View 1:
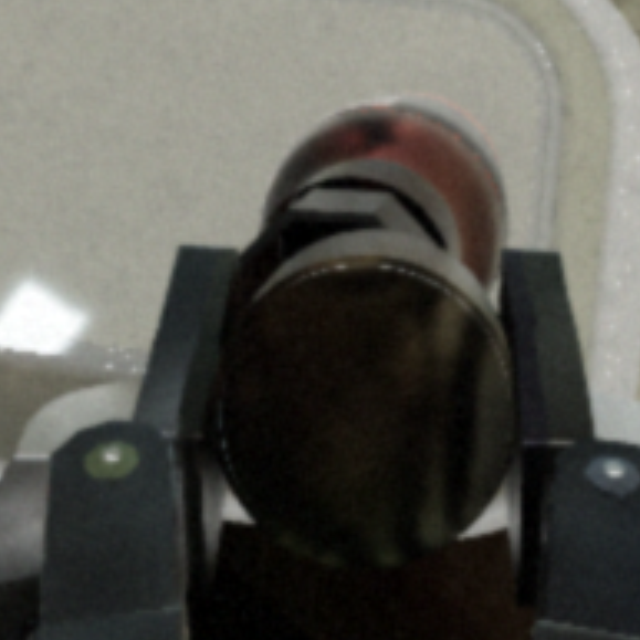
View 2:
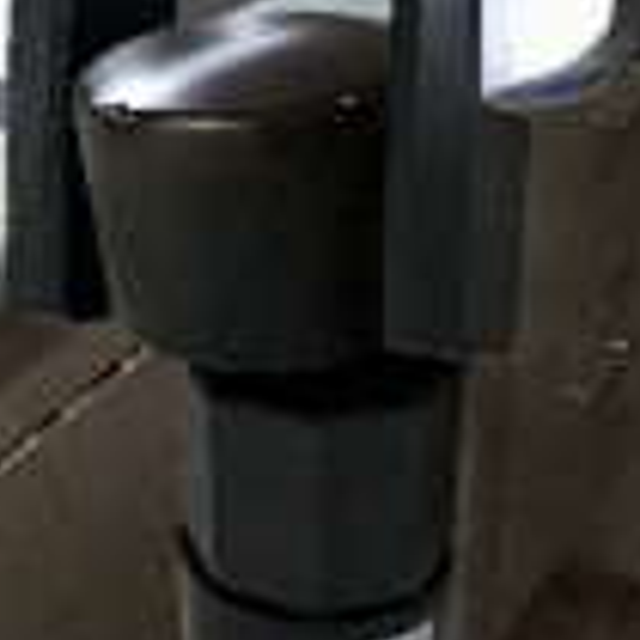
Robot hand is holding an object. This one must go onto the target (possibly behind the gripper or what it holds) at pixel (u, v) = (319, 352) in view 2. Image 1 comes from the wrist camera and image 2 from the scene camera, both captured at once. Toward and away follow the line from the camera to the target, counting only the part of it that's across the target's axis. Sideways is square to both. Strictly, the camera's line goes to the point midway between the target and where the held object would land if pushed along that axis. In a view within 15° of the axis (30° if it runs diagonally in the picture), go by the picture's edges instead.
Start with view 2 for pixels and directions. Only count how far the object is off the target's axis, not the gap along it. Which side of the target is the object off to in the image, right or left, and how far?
Left, 3.7 mm
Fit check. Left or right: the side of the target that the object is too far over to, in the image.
Left
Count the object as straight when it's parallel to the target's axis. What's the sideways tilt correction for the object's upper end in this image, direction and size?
Right, 5°
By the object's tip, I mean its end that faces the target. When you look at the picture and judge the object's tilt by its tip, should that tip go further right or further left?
The tip should go further left.
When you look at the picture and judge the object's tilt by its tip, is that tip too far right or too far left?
The tip is too far right.
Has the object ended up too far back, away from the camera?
Yes
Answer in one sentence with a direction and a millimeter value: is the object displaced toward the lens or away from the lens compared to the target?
It is displaced 7.4 mm away from the lens.
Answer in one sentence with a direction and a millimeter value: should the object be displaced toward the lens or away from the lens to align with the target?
It should be displaced 7.4 mm toward the lens.
